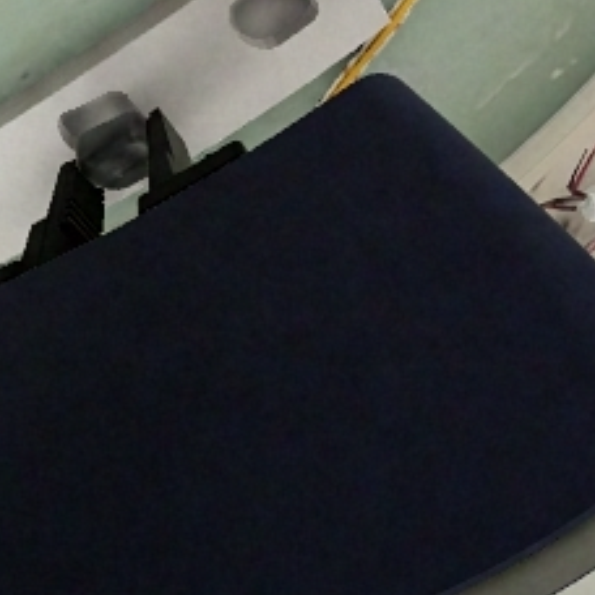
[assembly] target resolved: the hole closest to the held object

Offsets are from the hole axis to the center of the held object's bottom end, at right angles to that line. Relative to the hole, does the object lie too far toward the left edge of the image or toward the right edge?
It lies too far toward the right edge.
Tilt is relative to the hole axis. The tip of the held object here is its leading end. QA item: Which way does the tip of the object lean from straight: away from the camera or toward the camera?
The tip leans 6.5° toward the camera.
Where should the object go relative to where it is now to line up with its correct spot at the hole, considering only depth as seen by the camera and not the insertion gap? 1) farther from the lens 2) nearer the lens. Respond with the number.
2
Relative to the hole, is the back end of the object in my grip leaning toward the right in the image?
Yes
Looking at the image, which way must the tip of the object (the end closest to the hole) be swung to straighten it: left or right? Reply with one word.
right
